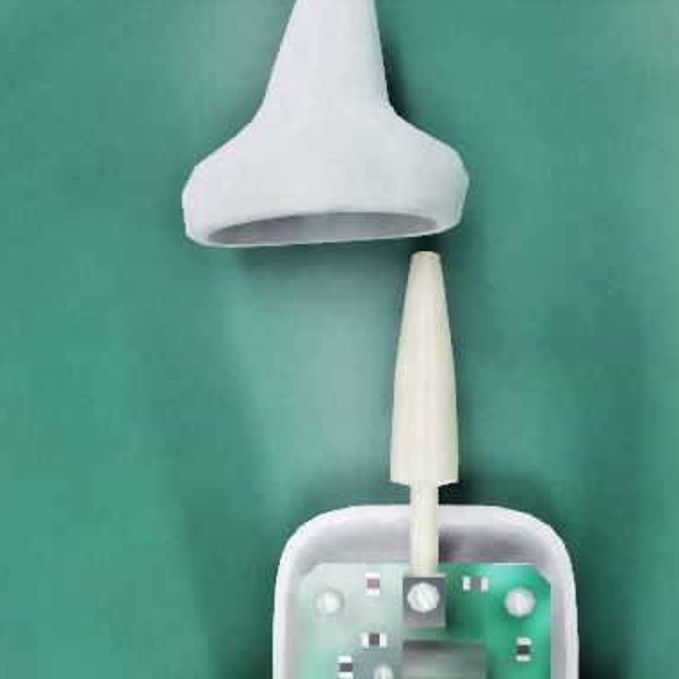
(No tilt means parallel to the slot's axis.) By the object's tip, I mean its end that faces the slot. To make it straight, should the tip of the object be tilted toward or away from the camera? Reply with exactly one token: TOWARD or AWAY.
TOWARD
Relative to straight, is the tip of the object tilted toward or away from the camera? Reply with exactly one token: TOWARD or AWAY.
AWAY
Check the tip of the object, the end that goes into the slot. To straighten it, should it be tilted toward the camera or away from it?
Toward the camera
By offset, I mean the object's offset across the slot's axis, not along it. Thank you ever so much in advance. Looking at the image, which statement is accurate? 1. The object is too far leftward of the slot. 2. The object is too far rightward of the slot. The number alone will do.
2
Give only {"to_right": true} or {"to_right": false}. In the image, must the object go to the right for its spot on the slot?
{"to_right": false}
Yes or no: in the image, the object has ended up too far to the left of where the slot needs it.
No
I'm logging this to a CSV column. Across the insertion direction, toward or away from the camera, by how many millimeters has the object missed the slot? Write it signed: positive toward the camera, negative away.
-5.6
